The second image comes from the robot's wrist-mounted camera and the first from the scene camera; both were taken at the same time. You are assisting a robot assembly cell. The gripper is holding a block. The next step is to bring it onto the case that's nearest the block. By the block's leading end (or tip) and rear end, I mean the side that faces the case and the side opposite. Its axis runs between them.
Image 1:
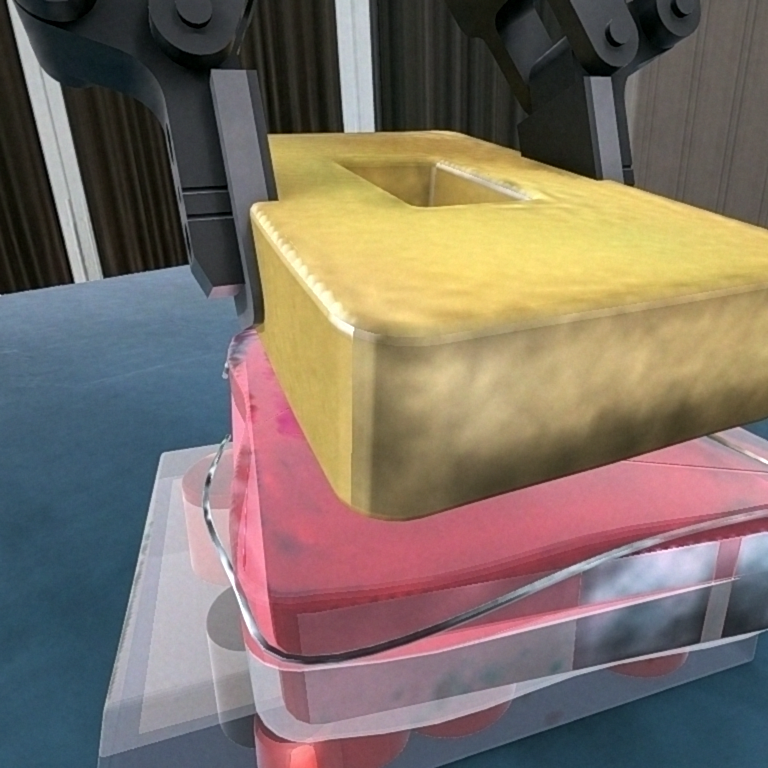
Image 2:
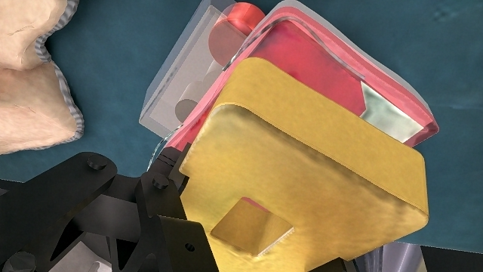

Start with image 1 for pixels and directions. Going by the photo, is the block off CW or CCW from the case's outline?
It's off 7.7° CCW.
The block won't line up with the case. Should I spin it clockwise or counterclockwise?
Spin it 7.7° clockwise.
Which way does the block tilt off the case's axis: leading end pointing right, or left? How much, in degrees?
left, 5.2 degrees
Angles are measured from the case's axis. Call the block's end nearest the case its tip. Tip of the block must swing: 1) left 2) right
2
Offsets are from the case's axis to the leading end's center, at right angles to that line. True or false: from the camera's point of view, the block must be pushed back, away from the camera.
False
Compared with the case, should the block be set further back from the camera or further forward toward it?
Further forward
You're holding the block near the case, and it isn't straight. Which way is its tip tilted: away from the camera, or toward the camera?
away
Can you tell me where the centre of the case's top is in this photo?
(423, 375)
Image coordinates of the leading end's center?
(421, 301)
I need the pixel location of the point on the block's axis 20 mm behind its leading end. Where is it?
(428, 204)
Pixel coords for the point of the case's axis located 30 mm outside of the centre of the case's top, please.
(420, 234)
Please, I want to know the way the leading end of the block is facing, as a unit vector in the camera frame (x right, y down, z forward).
[-0.04, 0.85, 0.53]
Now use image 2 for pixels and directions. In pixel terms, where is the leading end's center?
(263, 183)
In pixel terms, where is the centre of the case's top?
(267, 161)
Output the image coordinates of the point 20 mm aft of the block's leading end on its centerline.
(251, 222)
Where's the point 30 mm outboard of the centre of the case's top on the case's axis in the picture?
(257, 207)
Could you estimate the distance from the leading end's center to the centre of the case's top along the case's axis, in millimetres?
16.2 mm
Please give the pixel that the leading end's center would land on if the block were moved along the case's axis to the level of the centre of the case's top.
(268, 160)
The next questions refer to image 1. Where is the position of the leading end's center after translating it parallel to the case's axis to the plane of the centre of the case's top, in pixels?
(422, 374)
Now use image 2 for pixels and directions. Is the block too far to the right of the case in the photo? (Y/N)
Y
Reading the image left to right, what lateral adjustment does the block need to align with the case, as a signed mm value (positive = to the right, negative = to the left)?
-0.6 mm
